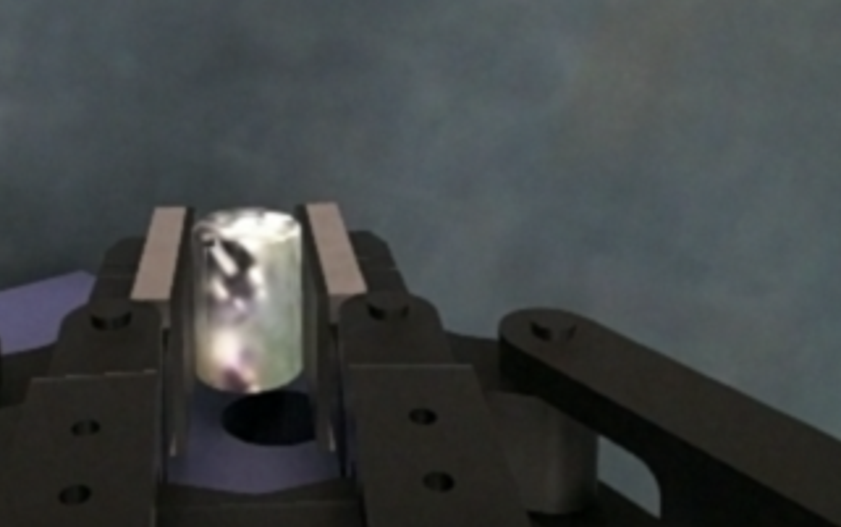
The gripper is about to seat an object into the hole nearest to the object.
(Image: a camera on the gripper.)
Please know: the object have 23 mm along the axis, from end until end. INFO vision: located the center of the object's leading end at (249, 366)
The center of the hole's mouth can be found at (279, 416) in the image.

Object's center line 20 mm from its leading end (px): (247, 243)
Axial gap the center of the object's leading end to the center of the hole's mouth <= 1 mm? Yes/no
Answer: No
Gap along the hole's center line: 8.3 mm
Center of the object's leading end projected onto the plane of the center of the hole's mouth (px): (249, 417)
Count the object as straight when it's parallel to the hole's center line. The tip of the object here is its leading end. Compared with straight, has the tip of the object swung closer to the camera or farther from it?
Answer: farther
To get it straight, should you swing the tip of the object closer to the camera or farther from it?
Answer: closer
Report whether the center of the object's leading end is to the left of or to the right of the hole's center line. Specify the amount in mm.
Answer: Left, 4.6 mm
